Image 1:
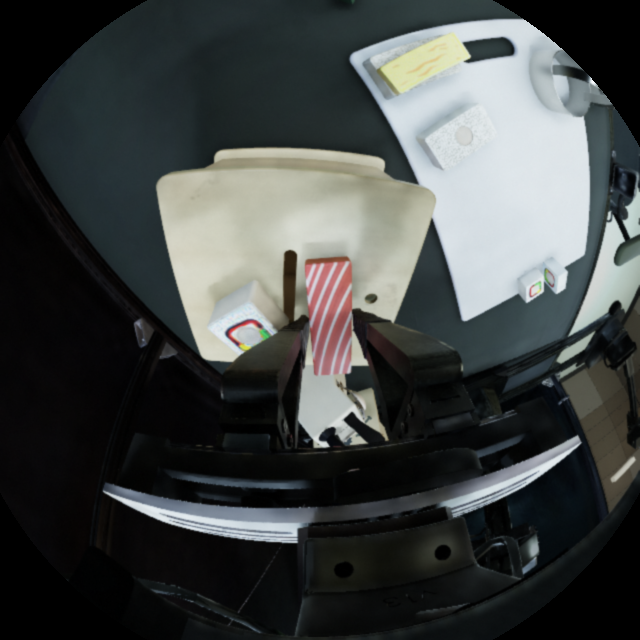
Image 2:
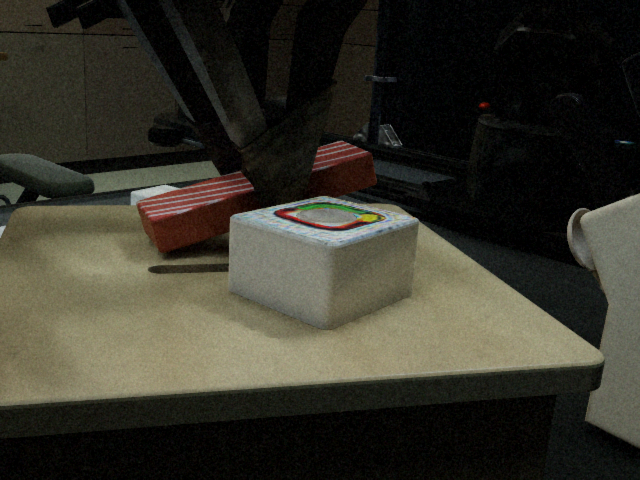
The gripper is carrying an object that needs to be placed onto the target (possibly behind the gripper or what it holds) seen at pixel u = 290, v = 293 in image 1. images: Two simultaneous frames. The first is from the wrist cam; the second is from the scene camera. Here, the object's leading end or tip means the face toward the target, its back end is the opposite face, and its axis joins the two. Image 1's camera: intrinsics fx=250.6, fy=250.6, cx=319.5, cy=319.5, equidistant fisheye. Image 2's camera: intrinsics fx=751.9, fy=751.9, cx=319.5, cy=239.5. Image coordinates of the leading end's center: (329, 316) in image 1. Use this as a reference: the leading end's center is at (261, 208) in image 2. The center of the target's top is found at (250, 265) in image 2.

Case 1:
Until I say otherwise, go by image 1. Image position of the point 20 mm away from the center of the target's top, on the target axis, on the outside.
(288, 315)

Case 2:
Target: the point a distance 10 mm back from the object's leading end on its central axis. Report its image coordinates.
(330, 325)

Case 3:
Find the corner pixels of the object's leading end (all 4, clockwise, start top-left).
(304, 258), (348, 255), (349, 363), (314, 365)

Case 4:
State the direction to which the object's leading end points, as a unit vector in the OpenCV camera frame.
[-0.03, -0.48, 0.87]

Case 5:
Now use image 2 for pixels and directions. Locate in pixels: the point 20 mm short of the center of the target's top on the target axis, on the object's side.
(252, 201)

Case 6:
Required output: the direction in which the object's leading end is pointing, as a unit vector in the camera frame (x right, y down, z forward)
[0.18, 0.91, 0.39]

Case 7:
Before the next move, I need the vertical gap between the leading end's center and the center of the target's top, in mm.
11.3

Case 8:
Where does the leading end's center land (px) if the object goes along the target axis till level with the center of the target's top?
(260, 241)

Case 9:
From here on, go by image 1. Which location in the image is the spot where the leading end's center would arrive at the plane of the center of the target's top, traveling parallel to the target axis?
(328, 304)

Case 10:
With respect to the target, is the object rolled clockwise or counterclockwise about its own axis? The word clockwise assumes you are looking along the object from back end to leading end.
Counterclockwise

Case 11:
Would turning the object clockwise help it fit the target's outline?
Yes.

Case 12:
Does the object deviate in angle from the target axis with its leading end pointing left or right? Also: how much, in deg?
1 degree right

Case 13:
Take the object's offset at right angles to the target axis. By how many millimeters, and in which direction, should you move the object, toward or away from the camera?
10.2 mm toward the camera

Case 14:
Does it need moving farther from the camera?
No.

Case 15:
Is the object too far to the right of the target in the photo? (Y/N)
Y

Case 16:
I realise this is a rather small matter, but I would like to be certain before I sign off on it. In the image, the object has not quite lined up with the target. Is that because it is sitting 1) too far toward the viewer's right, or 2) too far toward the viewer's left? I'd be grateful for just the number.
1

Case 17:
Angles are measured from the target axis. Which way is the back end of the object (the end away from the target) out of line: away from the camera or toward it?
Toward it

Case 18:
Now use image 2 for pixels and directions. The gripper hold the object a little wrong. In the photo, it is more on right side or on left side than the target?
Right side

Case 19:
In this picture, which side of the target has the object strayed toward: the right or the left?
It has strayed toward the right.

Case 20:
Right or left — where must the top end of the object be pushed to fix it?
It must be pushed to the right.

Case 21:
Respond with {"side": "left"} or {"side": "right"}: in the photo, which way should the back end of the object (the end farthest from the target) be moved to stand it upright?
{"side": "right"}
